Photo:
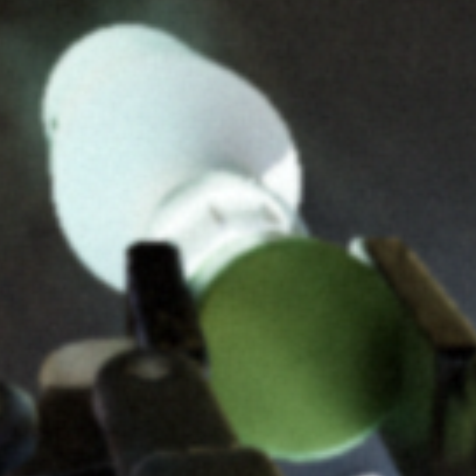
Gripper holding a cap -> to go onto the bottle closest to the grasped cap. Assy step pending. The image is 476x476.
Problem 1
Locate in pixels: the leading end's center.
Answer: x=275, y=332
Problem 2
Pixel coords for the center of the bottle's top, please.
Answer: x=247, y=293
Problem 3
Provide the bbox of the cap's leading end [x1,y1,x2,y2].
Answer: [174, 231, 376, 433]
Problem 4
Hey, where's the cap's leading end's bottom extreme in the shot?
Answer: x=275, y=434
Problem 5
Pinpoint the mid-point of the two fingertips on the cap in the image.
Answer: x=262, y=301
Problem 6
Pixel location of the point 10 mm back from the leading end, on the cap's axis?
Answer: x=290, y=343
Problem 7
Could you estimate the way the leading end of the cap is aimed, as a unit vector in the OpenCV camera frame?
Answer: [0.03, 0.05, 1.00]
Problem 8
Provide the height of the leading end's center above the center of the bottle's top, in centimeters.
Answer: 0.55
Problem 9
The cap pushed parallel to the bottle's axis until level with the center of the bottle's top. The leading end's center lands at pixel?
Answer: x=265, y=318
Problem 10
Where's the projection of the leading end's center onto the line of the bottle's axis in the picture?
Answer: x=256, y=306
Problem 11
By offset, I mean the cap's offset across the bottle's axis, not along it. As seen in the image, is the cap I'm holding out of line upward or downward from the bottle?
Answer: downward
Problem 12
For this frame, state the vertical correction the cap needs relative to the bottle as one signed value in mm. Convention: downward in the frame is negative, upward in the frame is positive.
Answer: +3.6 mm
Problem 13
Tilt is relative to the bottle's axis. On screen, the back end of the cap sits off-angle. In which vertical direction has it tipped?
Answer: Up
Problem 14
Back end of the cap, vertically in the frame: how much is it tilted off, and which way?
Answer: 13°, up
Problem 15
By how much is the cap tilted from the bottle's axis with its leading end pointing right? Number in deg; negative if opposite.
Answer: +3
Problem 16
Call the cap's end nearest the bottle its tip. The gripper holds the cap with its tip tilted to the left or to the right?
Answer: The tip is tilted to the right.
